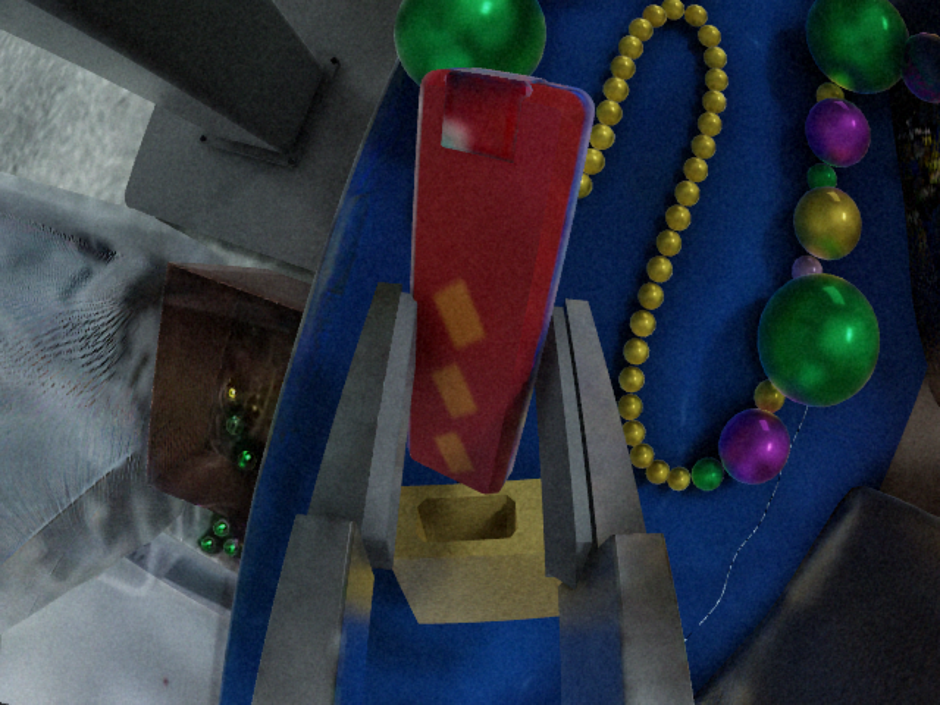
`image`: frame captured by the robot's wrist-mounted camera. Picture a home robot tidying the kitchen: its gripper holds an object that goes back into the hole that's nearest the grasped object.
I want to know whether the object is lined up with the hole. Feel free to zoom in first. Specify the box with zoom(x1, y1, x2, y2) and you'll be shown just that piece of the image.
zoom(280, 170, 790, 680)
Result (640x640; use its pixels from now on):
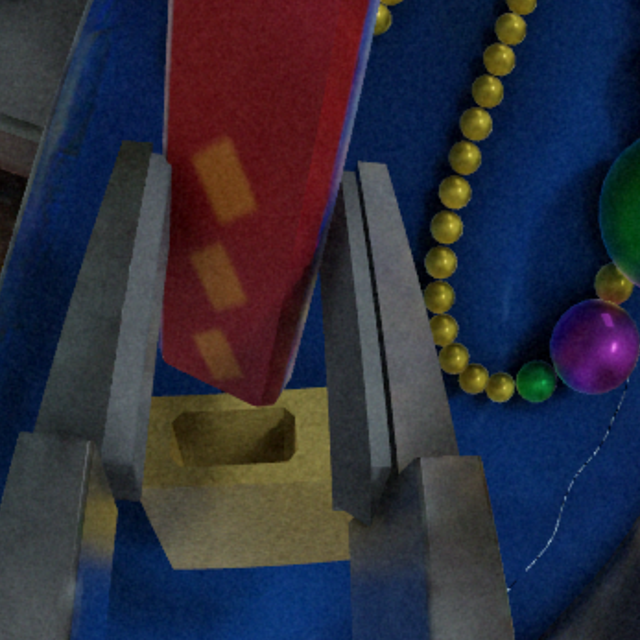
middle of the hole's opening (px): (233, 436)
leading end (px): (223, 371)
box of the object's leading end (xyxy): [156, 329, 289, 416]
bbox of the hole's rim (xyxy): [169, 406, 299, 467]
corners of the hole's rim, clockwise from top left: (172, 412), (293, 406), (299, 460), (169, 467)
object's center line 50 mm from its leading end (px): (255, 125)
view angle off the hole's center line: 31 degrees
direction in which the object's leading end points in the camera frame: [-0.10, 0.77, 0.63]
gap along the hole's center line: 24 mm
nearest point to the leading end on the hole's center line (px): (224, 368)

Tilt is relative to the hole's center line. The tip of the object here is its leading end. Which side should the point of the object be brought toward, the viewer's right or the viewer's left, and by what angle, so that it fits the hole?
The viewer's right, 9°

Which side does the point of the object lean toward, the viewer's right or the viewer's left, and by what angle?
The viewer's left, 9°

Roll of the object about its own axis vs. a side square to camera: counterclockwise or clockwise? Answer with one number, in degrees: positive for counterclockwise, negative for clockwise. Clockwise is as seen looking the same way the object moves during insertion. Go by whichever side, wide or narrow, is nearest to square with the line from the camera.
-22

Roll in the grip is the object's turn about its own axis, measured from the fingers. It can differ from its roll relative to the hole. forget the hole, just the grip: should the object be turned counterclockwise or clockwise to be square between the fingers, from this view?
counterclockwise

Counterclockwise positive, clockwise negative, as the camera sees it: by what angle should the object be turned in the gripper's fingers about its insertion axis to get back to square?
27°

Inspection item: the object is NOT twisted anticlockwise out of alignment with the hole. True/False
True

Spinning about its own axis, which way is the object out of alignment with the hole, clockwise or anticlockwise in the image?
It's out clockwise.

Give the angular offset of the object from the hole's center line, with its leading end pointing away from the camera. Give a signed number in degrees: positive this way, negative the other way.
1

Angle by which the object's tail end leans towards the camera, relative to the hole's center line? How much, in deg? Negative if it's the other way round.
1
